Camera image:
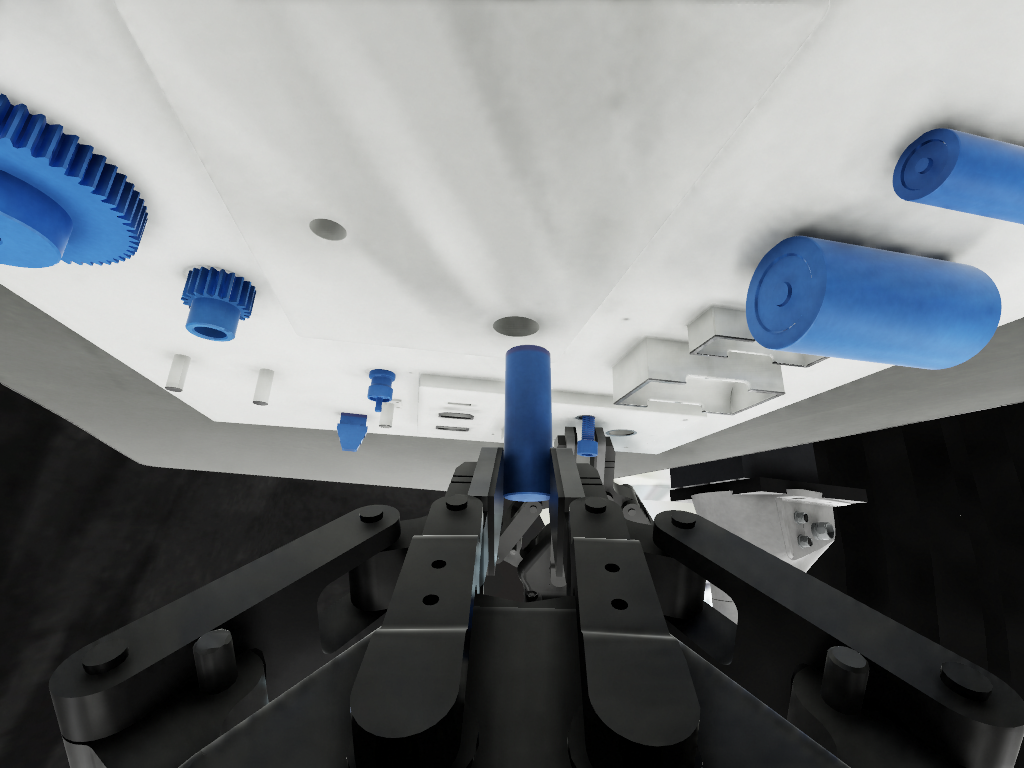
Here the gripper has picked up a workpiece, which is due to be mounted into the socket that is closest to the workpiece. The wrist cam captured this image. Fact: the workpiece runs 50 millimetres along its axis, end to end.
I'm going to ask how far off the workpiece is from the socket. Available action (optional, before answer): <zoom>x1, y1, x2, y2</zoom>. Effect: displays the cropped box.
<zoom>400, 260, 650, 510</zoom>
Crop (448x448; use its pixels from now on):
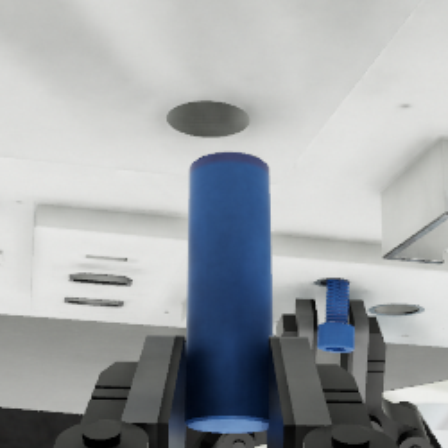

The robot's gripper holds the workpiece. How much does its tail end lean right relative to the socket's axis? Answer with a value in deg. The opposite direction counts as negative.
1.1

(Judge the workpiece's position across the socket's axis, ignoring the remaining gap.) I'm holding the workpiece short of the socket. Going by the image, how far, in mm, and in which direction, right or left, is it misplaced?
4 mm, right

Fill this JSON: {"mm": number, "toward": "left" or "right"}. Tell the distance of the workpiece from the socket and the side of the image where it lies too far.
{"mm": 4, "toward": "right"}

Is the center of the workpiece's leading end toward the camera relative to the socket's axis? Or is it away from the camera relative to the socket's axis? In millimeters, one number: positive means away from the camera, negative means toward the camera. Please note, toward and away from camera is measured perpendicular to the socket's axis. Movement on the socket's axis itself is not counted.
-1

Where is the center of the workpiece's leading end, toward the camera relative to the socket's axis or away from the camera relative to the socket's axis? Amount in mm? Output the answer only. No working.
toward, 1 mm

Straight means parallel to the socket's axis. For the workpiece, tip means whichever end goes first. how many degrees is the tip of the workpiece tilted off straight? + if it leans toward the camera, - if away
-2.8°

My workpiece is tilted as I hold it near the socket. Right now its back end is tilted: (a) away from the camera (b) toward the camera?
b

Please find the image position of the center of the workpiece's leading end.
(229, 168)

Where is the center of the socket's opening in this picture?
(208, 120)

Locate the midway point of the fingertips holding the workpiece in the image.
(226, 403)

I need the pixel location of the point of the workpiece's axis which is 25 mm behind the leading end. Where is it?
(228, 289)

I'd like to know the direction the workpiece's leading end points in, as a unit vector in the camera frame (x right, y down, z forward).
[0.01, -0.93, 0.37]

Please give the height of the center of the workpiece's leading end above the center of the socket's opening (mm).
11 mm

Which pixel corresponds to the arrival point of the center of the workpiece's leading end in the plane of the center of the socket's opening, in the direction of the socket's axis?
(230, 119)
